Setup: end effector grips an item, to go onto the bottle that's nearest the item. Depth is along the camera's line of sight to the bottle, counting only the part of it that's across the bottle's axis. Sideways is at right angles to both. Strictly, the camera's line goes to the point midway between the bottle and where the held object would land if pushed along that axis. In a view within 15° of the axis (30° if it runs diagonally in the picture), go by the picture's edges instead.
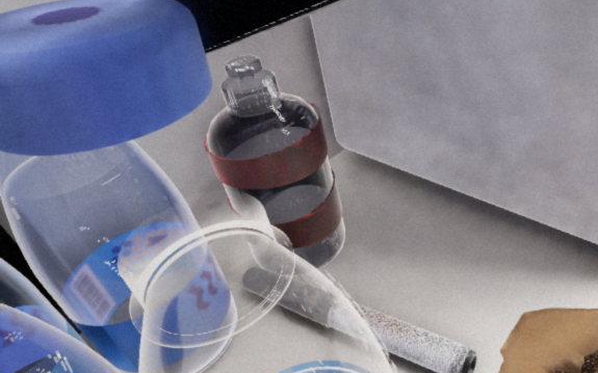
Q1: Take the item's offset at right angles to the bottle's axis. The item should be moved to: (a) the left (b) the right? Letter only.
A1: b
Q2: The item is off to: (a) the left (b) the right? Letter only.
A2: a
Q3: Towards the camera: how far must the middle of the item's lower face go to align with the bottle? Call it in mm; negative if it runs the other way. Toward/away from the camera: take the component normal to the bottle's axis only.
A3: 3.0
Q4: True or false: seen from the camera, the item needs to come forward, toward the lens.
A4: True
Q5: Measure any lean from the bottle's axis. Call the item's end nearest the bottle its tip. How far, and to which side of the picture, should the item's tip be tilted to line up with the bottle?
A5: 3.8° to the right
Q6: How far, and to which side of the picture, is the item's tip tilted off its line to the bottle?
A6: 3.8° to the left
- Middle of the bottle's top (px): x=214, y=273
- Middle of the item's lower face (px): x=107, y=102
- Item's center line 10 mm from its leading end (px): x=78, y=38
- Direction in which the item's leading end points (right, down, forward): [0.03, 0.81, 0.59]
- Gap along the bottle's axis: 38.5 mm
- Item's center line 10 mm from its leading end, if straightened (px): x=73, y=39
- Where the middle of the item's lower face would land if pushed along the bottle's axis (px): x=198, y=270
